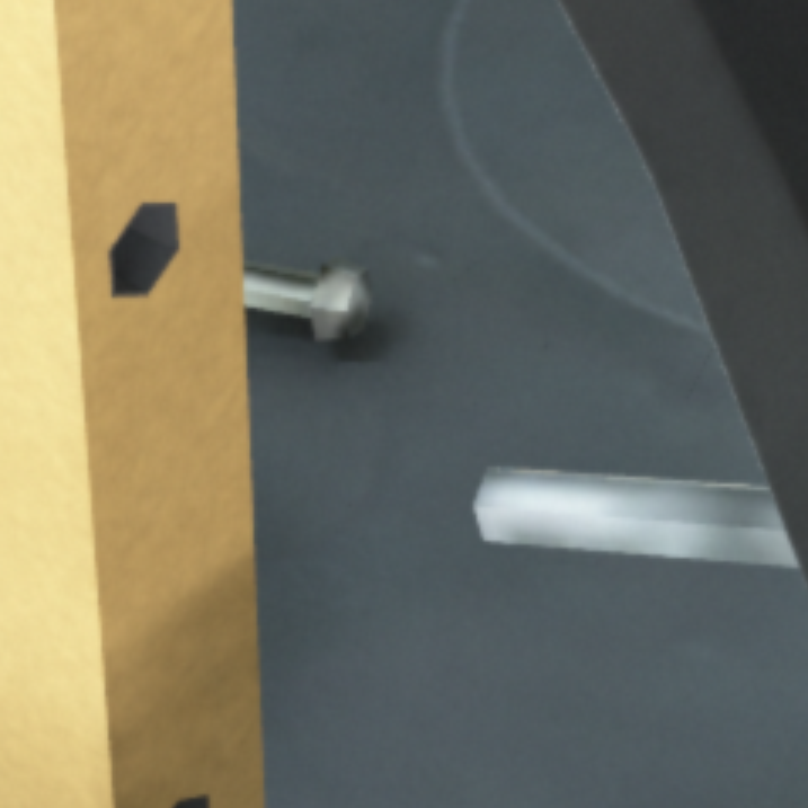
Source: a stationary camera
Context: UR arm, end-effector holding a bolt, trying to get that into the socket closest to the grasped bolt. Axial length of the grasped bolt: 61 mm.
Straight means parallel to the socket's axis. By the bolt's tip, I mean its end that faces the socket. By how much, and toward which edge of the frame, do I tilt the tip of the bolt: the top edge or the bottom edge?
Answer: 18.5° toward the top edge

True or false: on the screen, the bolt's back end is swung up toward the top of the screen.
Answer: True

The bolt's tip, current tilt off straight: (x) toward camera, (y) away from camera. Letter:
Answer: y

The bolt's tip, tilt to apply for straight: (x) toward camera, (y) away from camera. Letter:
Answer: x

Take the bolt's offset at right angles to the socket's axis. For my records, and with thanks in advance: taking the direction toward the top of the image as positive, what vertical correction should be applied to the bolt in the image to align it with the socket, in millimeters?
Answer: +5.0 mm

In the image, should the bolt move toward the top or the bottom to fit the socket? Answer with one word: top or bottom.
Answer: top

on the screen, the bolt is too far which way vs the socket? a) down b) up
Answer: a
